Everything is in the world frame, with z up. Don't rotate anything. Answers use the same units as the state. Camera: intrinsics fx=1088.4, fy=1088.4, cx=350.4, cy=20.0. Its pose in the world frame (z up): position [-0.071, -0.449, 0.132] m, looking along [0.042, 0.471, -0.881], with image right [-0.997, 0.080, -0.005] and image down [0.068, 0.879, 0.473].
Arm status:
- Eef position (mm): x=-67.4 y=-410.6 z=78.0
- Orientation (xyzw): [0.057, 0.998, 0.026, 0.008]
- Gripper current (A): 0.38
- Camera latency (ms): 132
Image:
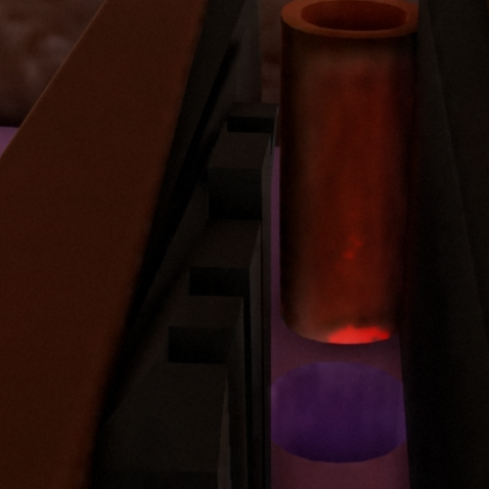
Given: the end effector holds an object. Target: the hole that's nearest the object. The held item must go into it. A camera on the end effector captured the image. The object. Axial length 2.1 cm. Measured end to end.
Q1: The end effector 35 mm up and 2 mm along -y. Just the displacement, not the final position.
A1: x=0.0 y=-2.0 z=35.0
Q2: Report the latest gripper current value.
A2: 0.38 A
